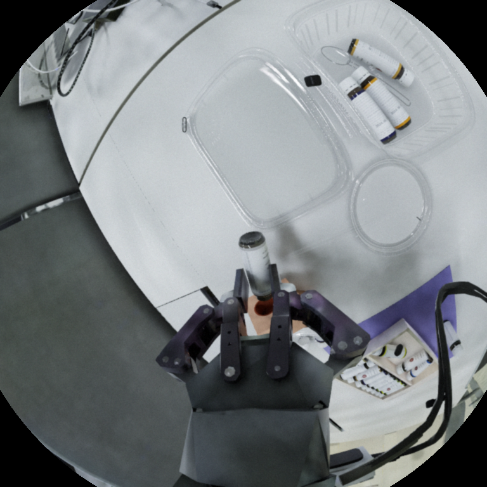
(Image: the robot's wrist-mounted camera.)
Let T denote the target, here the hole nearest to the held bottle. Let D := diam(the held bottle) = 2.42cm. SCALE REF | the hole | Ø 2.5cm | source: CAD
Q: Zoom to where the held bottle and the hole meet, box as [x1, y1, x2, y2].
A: [200, 220, 340, 360]
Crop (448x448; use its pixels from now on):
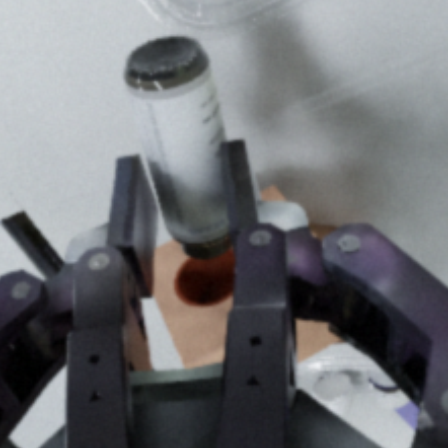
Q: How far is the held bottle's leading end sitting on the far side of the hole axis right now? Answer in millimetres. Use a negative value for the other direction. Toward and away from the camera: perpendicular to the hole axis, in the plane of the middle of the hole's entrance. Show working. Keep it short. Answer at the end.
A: Leading end at [207, 239], hole at [210, 275]
Gap along the axis ≈ 25.2 mm
Pushed straight in, it lands at [229, 284]
Its miss has a component of 16.4 px closer to the camera
Scale that way ≈ 2.03 px/mm
Offset = 16.4 / 2.03 = 8.1 mm
=> -8.1
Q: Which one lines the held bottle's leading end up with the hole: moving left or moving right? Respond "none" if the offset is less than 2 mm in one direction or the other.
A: left
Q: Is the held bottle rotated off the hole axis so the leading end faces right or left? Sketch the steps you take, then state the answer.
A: Leading end at [207, 239]
50 mm back along its center line: [178, 115]
If it were straight, that would be at [150, 123]
The difference has a component of 28.3 px right
At about 3.55 px/mm, that's 28.3 / 3.55 = 8.0 mm
Its back end leans asin(8.0 / 50) = 9° that way, so its leading end points left
=> left
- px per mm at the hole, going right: 2.8
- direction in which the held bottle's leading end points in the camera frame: [0.23, 0.85, 0.48]
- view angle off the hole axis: 43°
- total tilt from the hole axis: 9°
